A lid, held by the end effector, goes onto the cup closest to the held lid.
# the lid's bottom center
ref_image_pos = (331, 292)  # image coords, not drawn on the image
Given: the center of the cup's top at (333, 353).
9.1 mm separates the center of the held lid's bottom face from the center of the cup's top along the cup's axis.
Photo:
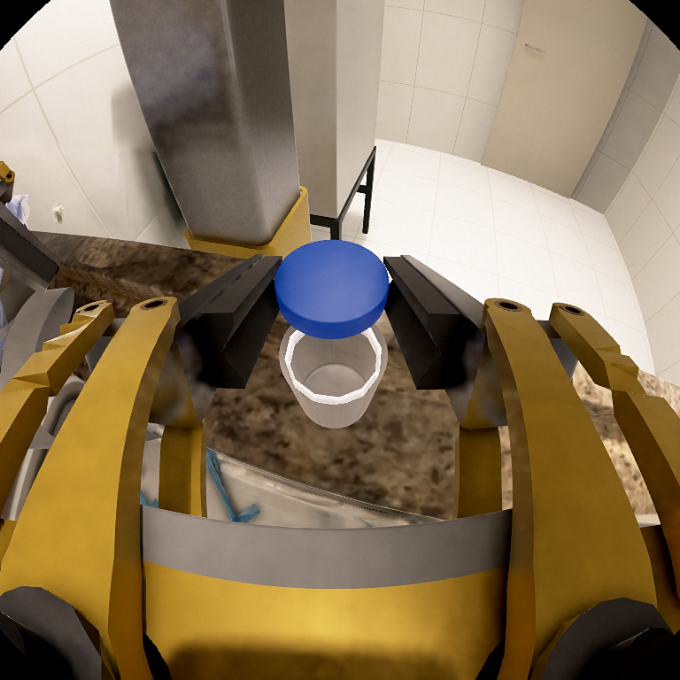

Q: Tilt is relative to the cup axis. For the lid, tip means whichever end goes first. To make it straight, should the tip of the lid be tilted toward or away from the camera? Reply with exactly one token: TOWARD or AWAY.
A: AWAY
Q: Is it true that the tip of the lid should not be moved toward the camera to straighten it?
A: Yes
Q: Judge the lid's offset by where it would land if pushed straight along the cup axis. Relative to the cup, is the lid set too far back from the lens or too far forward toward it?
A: Too far back from the lens, 24 mm.
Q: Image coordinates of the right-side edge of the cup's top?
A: (381, 351)
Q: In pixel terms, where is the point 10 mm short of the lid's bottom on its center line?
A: (331, 276)
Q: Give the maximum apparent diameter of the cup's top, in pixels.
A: 96 px
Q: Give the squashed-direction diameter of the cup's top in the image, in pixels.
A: 86 px
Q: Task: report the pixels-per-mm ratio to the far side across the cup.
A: 2.2
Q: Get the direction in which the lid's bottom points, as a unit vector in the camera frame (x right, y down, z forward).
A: [-0.02, 0.52, 0.85]
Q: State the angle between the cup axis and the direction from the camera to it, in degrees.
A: 26 deg
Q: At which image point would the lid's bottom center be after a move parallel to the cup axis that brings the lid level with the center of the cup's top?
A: (332, 305)
